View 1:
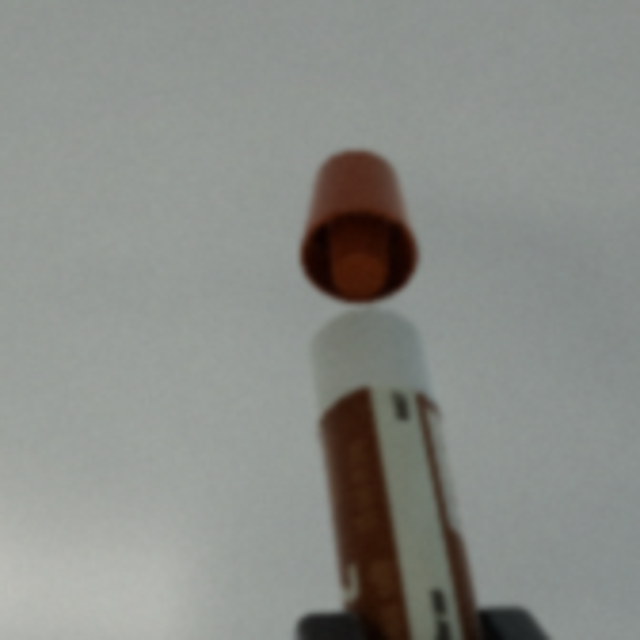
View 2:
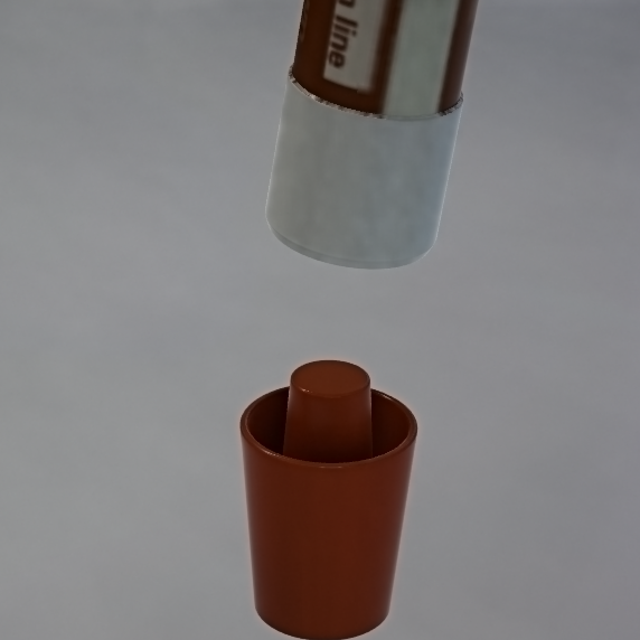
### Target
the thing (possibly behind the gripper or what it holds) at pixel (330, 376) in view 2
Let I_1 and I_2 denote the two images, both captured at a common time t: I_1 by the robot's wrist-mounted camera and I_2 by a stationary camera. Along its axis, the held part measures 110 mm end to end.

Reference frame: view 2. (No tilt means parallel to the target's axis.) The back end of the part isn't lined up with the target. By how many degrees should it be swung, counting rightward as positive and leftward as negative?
-7°
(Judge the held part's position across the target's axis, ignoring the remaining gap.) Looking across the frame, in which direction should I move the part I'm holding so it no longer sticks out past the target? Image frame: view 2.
To the left.
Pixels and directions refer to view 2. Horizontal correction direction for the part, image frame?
left
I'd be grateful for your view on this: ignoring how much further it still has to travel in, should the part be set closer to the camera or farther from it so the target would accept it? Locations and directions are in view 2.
farther
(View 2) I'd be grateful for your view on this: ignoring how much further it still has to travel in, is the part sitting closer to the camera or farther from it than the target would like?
closer
